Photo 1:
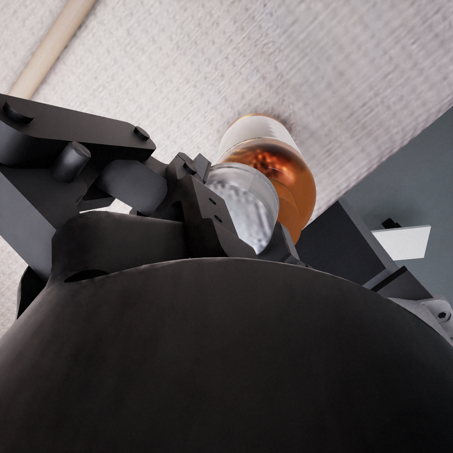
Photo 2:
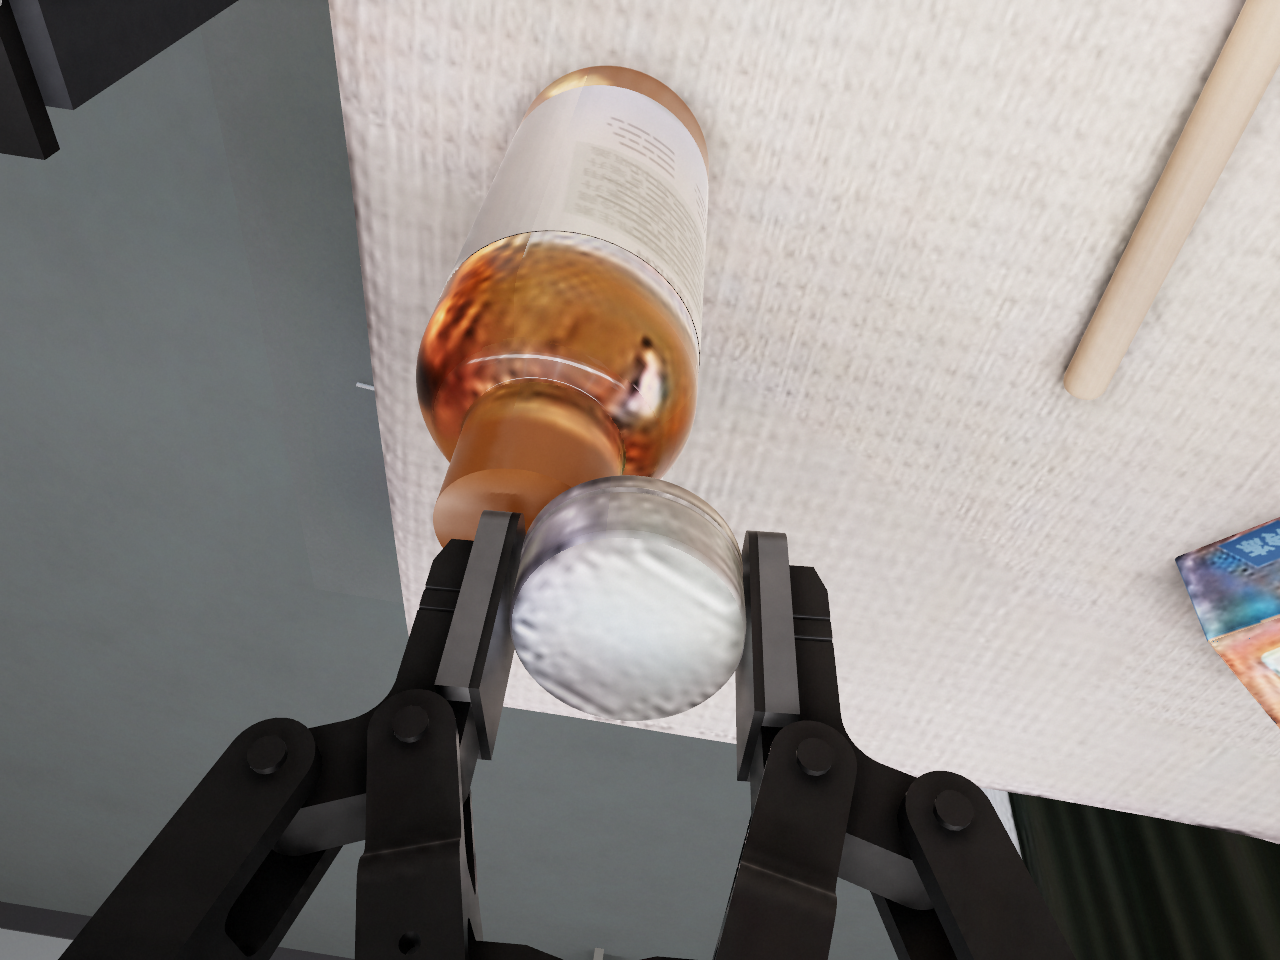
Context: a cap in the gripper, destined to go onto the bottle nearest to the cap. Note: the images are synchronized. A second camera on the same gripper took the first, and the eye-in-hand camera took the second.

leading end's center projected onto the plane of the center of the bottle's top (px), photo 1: [233, 199]
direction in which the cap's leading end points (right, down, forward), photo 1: [0.19, -0.54, 0.82]

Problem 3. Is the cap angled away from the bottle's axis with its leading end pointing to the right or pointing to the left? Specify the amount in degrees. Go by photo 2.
0°

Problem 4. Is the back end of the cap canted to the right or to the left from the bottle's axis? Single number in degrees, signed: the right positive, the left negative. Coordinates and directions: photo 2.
0
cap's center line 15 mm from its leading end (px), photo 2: [625, 622]
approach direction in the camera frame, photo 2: [0.11, -0.68, 0.73]
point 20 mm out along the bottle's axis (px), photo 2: [498, 619]
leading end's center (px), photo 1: [233, 203]
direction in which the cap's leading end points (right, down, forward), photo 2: [0.06, -0.49, 0.87]

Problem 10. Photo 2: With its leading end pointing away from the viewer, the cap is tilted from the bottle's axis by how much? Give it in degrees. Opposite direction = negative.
+14

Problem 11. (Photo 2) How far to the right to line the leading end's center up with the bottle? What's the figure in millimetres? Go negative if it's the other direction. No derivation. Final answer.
-21.3
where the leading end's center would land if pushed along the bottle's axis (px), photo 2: [634, 550]
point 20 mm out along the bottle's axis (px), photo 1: [269, 248]
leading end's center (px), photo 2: [631, 571]
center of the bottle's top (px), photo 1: [265, 228]
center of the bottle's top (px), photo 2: [521, 535]
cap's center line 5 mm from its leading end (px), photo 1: [231, 209]

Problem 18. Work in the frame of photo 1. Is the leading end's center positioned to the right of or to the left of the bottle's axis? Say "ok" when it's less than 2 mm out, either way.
left

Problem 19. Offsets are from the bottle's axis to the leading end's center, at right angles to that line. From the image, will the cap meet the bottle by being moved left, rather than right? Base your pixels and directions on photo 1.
No
